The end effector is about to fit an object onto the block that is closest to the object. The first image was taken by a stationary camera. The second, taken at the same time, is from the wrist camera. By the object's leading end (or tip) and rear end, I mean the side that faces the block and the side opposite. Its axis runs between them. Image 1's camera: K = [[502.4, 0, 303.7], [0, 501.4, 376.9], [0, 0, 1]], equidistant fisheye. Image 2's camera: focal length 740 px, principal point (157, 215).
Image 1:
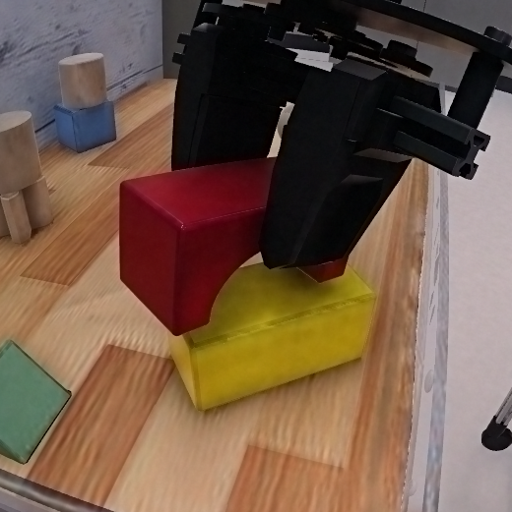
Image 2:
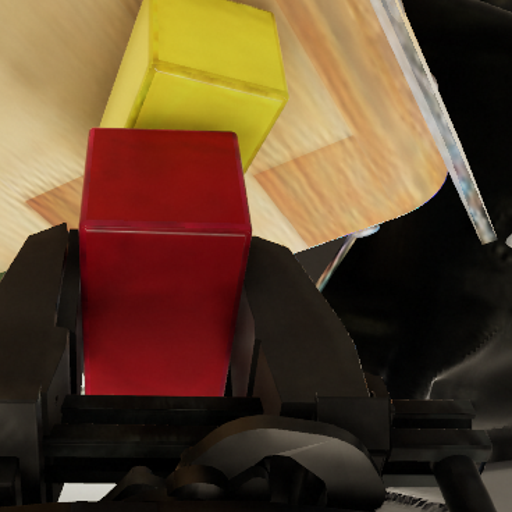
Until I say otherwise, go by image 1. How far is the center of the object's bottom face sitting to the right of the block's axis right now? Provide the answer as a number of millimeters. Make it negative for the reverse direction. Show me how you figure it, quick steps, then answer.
Leading end at (237, 277), block at (270, 288)
Gap along the axis ≈ 7.2 mm
Pushed straight on, it lands at (237, 296)
Its miss has a component of 33.2 px to the left
Scale that way ≈ 3.35 px/mm
Offset = 33.2 / 3.35 = 9.9 mm
So: -9.9
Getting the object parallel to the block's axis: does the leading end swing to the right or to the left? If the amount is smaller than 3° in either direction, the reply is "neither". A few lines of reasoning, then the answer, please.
Leading end at (237, 277)
20 mm back along its center line: (246, 214)
If it were straight, that would be at (237, 217)
The difference has a component of 8.4 px to the right
At about 3.8 px/mm, that's 8.4 / 3.8 = 2.2 mm
Its rear end leans asin(2.2 / 20) = 6° that way, so its leading end points to the left
So: Right
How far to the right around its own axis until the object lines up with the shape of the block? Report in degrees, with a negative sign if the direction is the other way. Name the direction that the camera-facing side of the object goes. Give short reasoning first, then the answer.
Across its leading end, its midline runs from (144, 308) to (311, 254)
Matched to the block, that would run from (133, 292) to (326, 266)
So it's rolled about 15° to the right
So: -15
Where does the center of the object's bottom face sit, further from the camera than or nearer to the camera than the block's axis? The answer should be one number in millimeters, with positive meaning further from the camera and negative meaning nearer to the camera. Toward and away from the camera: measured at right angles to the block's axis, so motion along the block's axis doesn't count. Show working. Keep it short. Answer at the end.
Image 1: leading end at (237, 277), block at (270, 288)
Image 2: leading end at (156, 237), block at (173, 183)
Let g be the gap along the axis, d the offset away from image 1's camera, and s the offset to the right in image 1
s ≈ -9.9 mm
In image 1 it looks 2.8 mm out along the axis: 0.78 g + 0.63 d + 0.03 s = 2.8
In image 2 it looks 12.0 mm out along the axis: 0.74 g - 0.47 d - 0.48 s = 12.0
Solving: g = 7.2 mm, d = -4.0 mm
So: -4.0
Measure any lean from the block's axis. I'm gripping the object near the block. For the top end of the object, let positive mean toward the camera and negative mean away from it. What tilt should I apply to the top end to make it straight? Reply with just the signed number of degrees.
6
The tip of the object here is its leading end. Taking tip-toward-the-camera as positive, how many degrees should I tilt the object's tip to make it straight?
-6 degrees
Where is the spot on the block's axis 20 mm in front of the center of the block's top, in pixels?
(274, 233)
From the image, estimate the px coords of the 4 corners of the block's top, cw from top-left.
(160, 285), (332, 244), (380, 294), (190, 348)
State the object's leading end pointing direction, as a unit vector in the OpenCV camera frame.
[-0.19, 0.72, 0.67]
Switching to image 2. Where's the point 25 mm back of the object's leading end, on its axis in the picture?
(158, 323)
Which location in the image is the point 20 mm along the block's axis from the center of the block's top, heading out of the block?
(175, 256)
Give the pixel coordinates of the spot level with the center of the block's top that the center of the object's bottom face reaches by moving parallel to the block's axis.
(156, 213)
